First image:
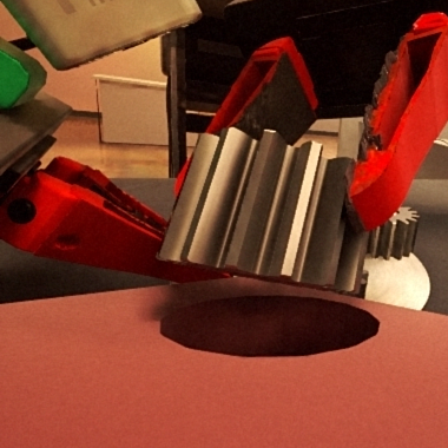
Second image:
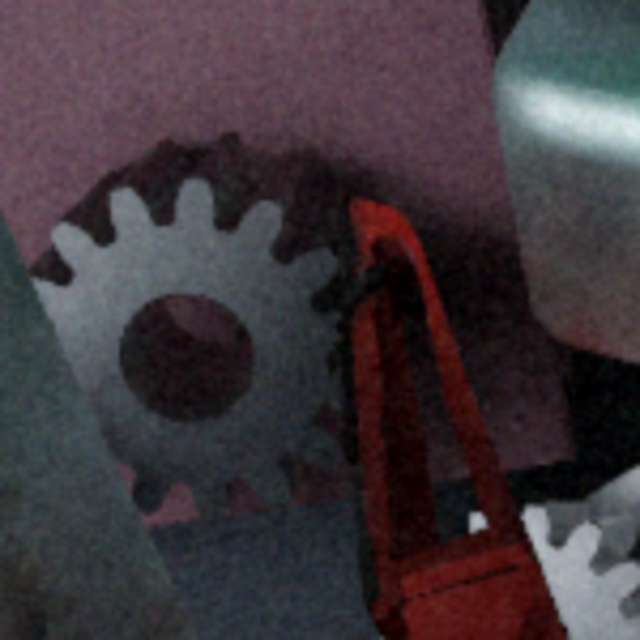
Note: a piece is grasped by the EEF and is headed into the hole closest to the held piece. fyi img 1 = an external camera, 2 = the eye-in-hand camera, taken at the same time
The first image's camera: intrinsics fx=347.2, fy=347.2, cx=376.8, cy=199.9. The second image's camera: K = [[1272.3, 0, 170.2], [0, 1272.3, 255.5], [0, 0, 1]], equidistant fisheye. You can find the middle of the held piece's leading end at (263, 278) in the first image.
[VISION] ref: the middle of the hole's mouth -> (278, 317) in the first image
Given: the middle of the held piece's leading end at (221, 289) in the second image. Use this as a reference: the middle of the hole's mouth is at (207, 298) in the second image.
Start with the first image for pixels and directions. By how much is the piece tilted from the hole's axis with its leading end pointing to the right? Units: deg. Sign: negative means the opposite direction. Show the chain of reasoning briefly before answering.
Leading end at (263, 278)
20 mm back along its center line: (285, 193)
If it were straight, that would be at (272, 187)
The difference has a component of 12.9 px to the right
At about 4.52 px/mm, that's 12.9 / 4.52 = 2.9 mm
Its tail end leans asin(2.9 / 20) = 8° that way, so its leading end points to the left
So: -8
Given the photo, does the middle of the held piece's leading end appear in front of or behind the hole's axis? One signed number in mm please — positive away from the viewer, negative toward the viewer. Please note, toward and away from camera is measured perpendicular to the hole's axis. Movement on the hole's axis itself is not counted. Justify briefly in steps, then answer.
The first image: leading end at (263, 278), hole at (278, 317)
The second image: leading end at (221, 289), hole at (207, 298)
Let g be the gap along the axis, d the offset away from the first image's camera, and s the offset to the right in the first image
s ≈ -3.9 mm
In the first image it looks 8.1 mm out along the axis: 0.96 g + 0.26 d + 0.01 s = 8.1
In the second image it looks -0.6 mm across the axis (down is positive): 0.81 d + 0.59 s = -0.6
Solving: g = 7.9 mm, d = 2.1 mm
So: 2.1
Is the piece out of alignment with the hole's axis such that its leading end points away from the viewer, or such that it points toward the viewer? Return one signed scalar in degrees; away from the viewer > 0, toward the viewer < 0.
-12
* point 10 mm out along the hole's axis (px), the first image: (282, 270)
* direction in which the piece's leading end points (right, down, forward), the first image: [-0.16, 0.94, -0.30]
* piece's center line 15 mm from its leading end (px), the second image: (202, 328)
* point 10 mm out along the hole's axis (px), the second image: (187, 305)
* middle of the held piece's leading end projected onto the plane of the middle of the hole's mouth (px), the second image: (234, 284)
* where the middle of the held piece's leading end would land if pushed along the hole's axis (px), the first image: (260, 314)
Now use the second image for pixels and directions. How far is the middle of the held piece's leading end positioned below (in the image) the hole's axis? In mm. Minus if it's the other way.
-2.0
